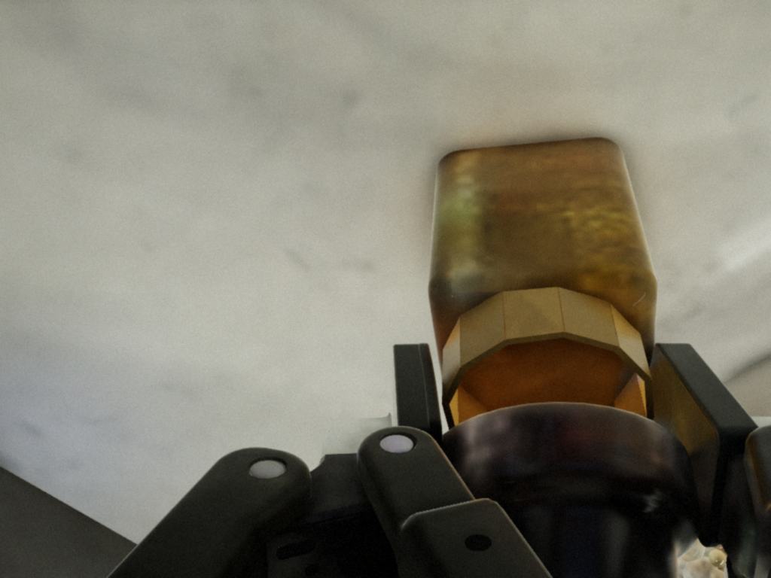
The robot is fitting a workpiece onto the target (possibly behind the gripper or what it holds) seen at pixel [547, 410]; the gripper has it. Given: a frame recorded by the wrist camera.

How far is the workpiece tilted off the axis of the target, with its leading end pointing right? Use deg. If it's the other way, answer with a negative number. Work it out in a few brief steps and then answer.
Leading end at [552, 461]
20 mm back along its center line: [561, 570]
If it were straight, that would be at [564, 559]
The difference has a component of 4.0 px left
At about 6.27 px/mm, that's 4.0 / 6.27 = 0.6 mm
Its tail end leans asin(0.6 / 20) = 2° that way, so its leading end points right
So: +2
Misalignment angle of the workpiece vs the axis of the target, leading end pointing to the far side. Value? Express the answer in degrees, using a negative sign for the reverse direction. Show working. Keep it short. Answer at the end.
Leading end at [552, 461]
20 mm back along its center line: [561, 570]
If it were straight, that would be at [564, 559]
The difference has a component of 13.1 px to the far side
At about 3.6 px/mm, that's 13.1 / 3.6 = 3.6 mm
Its tail end leans asin(3.6 / 20) = 10° that way, so its leading end points to the near side
So: -10
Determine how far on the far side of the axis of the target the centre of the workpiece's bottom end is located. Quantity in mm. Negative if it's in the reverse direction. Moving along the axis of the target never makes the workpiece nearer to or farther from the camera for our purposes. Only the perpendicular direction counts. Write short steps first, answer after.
Leading end at [552, 461], target at [547, 410]
Gap along the axis ≈ 9.3 mm
Pushed straight on, it lands at [548, 423]
Its miss has a component of 12.4 px to the far side
Scale that way ≈ 3.69 px/mm
Offset = 12.4 / 3.69 = 3.4 mm
So: +3.4
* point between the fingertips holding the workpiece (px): [533, 384]
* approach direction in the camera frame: [0.06, -0.62, 0.78]
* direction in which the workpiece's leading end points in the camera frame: [0.06, -0.76, 0.65]
